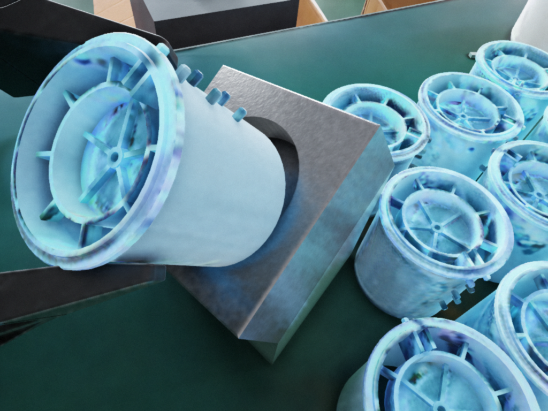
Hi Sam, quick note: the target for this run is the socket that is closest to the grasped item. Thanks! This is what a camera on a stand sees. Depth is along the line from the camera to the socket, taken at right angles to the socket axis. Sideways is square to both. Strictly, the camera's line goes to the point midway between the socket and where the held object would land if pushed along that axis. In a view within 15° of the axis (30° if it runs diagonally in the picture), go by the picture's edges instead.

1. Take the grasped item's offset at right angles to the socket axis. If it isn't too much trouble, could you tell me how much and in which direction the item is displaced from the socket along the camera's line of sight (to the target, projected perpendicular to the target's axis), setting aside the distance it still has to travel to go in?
4.8 mm toward the camera
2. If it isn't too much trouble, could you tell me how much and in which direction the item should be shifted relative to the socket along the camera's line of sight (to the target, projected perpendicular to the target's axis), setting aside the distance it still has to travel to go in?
4.8 mm away from the camera
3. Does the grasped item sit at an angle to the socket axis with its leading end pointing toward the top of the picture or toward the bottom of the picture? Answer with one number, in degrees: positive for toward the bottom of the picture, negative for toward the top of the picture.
-10
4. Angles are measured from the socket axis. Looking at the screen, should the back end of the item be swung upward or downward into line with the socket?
upward
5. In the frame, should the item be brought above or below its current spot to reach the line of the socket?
Above
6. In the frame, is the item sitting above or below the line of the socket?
Below
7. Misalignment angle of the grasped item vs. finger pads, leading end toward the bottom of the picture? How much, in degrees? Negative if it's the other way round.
0
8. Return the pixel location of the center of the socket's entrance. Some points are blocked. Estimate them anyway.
(231, 179)
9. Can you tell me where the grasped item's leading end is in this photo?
(220, 193)
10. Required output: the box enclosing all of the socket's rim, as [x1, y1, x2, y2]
[172, 116, 299, 250]
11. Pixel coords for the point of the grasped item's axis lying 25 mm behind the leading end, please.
(170, 176)
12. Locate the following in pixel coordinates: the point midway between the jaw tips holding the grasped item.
(168, 155)
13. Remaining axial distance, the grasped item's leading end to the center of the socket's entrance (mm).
6.0 mm
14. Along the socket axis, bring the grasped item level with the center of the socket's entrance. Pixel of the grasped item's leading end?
(229, 199)
